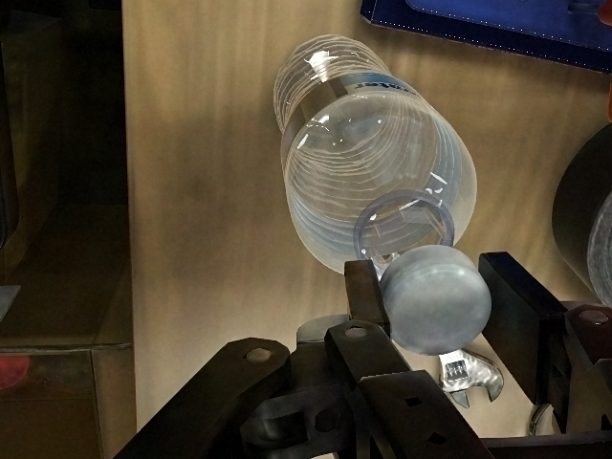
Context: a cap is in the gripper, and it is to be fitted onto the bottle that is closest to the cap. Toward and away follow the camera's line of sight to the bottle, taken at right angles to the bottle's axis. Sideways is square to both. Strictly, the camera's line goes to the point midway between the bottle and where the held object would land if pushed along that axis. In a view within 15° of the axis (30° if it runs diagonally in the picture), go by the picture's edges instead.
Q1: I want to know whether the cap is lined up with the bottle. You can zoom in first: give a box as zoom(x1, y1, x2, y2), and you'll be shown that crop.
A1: zoom(360, 210, 540, 390)
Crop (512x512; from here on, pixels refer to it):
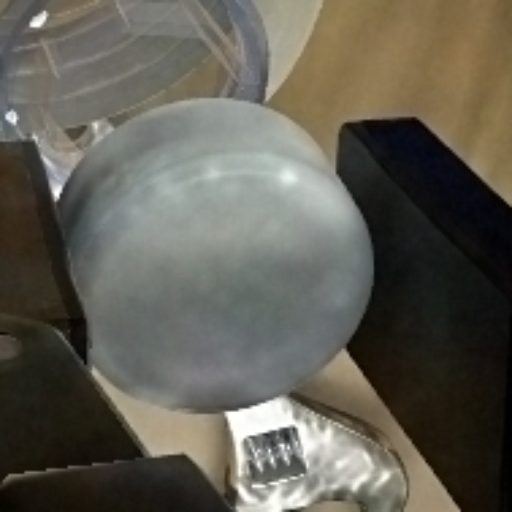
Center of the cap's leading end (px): (194, 227)
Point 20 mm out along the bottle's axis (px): (197, 226)
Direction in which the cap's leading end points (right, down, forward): [-0.05, -0.48, 0.88]
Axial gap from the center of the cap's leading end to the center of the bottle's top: 16.0 mm
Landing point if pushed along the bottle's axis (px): (155, 142)
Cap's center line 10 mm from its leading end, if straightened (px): (222, 289)
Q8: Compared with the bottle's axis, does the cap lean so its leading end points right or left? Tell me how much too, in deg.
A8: 2° right
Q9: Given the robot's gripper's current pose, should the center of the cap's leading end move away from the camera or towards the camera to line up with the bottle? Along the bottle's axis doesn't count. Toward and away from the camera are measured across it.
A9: Towards
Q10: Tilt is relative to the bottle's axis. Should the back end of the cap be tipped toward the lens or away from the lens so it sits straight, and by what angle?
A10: Toward the lens, 2°
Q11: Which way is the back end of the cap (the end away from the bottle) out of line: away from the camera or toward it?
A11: Away from the camera
